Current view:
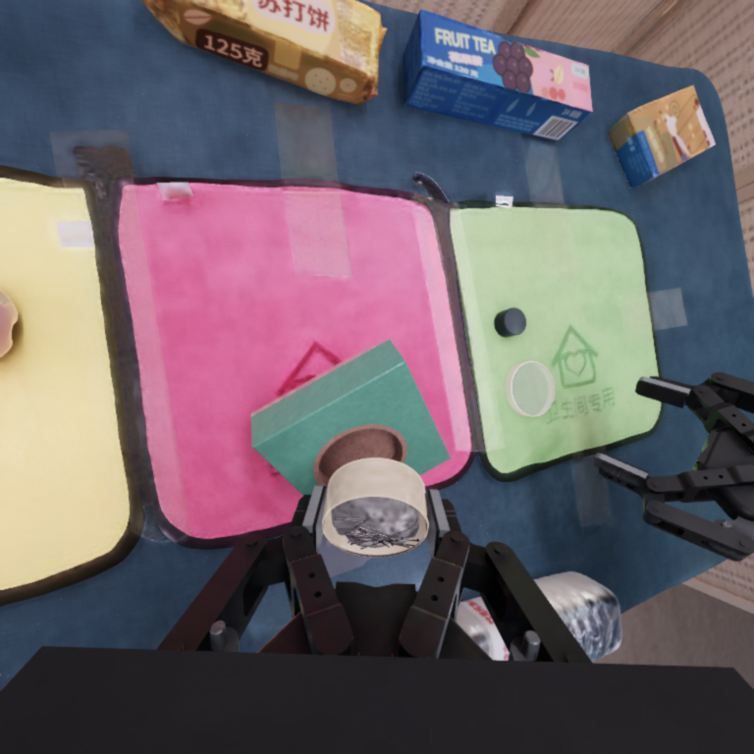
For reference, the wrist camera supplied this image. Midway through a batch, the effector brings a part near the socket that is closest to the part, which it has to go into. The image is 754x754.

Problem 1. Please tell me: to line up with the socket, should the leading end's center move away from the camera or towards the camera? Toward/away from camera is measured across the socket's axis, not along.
Away
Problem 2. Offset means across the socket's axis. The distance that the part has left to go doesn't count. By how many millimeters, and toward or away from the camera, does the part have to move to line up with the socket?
10 mm away from the camera.
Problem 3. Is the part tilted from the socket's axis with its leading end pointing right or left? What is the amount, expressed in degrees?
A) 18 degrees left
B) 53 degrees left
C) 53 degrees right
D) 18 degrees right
D
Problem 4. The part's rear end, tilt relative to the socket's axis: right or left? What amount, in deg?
Left, 18 degrees
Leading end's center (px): (376, 490)
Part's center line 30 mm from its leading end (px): (375, 538)
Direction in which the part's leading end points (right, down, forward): [0.02, -0.57, 0.82]
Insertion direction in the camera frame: [-0.30, -0.53, 0.80]
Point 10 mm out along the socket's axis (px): (365, 473)
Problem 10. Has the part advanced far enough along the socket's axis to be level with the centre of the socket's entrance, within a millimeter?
No
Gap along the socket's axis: 34 mm
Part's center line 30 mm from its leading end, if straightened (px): (392, 535)
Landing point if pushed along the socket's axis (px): (361, 451)
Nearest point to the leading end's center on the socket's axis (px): (376, 501)
